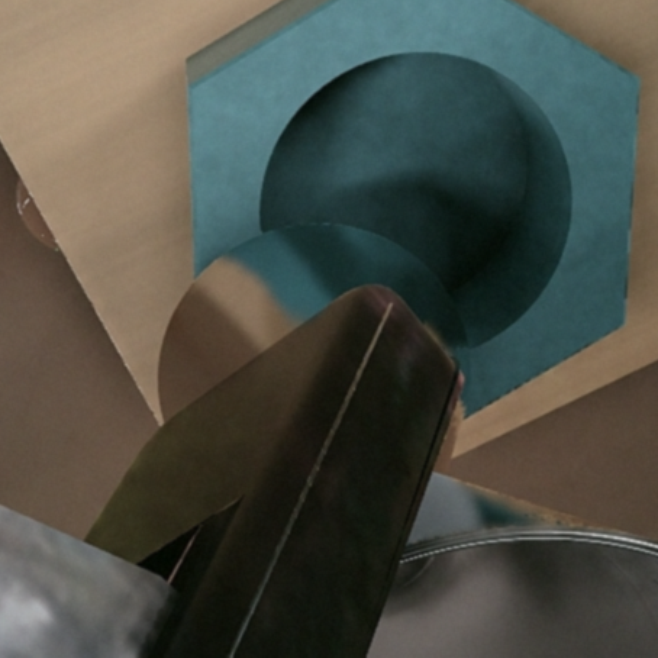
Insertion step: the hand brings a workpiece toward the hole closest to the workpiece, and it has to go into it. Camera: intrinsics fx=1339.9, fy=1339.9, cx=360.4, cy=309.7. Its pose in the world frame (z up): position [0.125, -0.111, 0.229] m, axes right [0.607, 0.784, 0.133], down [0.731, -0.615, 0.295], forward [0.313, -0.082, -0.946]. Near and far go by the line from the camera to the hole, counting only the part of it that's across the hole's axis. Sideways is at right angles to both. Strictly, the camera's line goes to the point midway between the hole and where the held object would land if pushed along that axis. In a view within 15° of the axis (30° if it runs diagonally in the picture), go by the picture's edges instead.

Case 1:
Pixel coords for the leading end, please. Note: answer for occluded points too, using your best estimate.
(316, 378)
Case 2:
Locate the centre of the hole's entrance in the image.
(418, 212)
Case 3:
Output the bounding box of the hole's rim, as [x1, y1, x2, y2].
[259, 52, 571, 361]
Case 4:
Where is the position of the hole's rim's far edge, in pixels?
(479, 345)
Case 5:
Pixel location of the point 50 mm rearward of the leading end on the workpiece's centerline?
(362, 505)
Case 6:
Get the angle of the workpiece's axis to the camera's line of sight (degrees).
17 degrees
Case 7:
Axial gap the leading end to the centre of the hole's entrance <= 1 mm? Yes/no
no
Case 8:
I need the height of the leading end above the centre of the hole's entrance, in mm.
5.9 mm
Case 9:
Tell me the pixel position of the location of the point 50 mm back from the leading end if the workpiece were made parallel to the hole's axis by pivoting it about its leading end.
(363, 539)
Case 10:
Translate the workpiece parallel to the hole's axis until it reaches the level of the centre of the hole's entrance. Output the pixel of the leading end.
(312, 364)
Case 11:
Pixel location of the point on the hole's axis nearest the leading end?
(425, 221)
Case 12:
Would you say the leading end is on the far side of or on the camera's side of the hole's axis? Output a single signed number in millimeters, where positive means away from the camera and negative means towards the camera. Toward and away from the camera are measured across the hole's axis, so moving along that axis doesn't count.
13.8
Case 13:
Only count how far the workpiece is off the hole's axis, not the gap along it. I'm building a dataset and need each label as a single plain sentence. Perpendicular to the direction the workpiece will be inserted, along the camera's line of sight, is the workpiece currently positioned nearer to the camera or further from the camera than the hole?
It is positioned further from the camera.
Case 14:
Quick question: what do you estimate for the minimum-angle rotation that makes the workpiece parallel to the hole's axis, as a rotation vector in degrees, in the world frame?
[3, 4, 0]
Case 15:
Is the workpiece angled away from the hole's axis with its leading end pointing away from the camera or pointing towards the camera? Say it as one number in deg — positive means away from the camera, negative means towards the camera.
4
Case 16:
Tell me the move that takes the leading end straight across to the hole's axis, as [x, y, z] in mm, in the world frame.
[-8.2, 25.8, 0.0]
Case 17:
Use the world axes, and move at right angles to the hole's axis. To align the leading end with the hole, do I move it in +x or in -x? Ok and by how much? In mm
-x, 8.2 mm
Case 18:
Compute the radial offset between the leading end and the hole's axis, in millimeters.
27.0 mm
